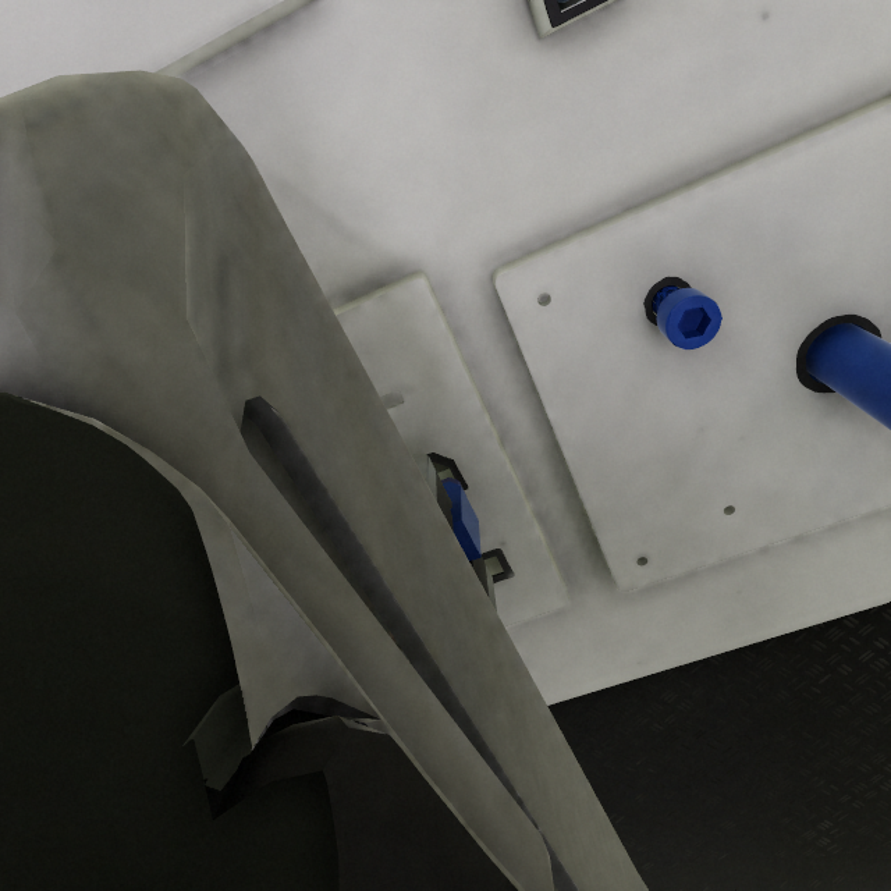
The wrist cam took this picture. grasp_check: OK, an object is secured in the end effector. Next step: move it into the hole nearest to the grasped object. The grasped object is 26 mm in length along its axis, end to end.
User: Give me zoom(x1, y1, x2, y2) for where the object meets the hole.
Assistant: zoom(340, 390, 500, 550)
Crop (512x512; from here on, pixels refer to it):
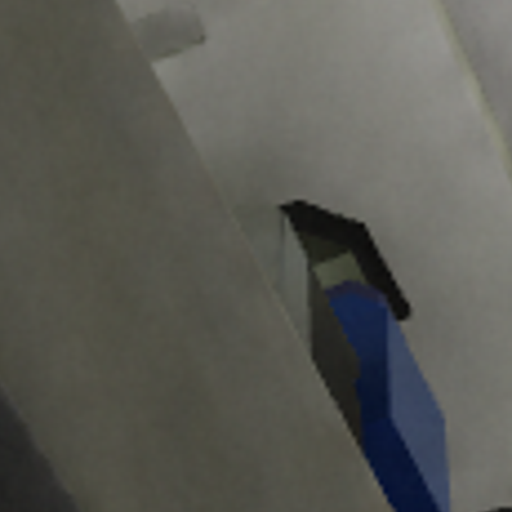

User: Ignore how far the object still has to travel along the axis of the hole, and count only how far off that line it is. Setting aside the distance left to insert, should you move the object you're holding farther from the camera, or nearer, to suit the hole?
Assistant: Farther
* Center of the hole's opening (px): (263, 295)
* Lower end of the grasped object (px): (301, 340)
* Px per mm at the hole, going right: 10.9
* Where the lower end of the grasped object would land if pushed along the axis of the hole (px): (303, 279)
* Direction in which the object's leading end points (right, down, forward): [0.01, -0.46, 0.89]

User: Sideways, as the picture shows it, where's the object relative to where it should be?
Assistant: Too far right

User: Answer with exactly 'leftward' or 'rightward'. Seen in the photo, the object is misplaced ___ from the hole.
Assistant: rightward
